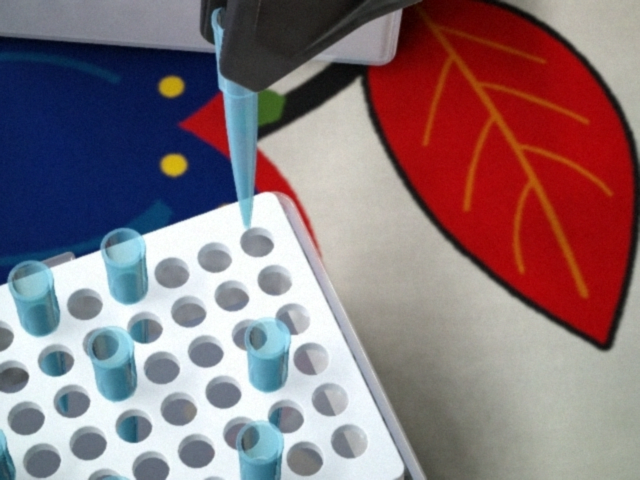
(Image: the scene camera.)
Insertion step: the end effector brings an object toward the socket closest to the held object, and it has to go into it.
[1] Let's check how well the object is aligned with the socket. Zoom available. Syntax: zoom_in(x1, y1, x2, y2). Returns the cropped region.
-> zoom_in(170, 120, 320, 270)
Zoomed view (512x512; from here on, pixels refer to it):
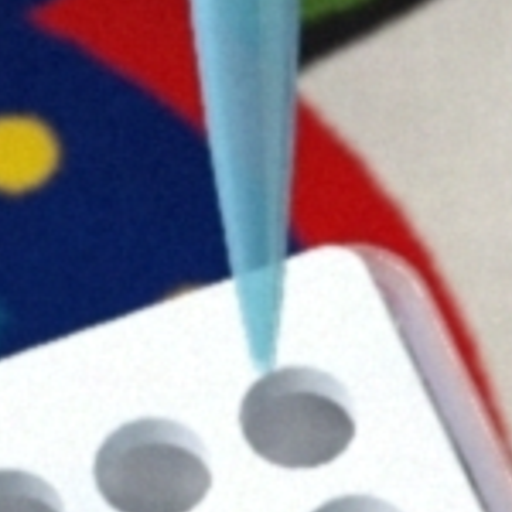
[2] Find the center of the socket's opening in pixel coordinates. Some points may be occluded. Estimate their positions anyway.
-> [299, 416]
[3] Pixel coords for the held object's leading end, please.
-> [263, 365]
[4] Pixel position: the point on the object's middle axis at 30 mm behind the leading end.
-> [250, 94]
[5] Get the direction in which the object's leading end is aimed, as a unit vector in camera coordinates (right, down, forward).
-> [-0.01, 0.56, 0.83]
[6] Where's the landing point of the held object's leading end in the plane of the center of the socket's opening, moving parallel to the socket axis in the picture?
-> [264, 400]
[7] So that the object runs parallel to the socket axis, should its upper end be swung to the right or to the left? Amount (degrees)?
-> Right, 1 degree
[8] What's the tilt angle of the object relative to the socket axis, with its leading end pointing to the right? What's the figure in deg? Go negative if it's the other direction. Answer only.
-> 1
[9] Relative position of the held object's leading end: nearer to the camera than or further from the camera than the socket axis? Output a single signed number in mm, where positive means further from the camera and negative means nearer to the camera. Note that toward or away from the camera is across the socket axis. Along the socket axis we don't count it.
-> 1.3
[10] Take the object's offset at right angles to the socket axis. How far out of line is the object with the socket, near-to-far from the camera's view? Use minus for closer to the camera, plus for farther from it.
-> +1.3 mm
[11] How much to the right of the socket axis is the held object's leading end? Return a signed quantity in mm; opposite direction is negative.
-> -2.4
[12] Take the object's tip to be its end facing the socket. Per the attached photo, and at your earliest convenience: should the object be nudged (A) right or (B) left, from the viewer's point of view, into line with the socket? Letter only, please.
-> A
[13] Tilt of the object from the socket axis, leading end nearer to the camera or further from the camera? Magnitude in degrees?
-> Nearer, 6 degrees
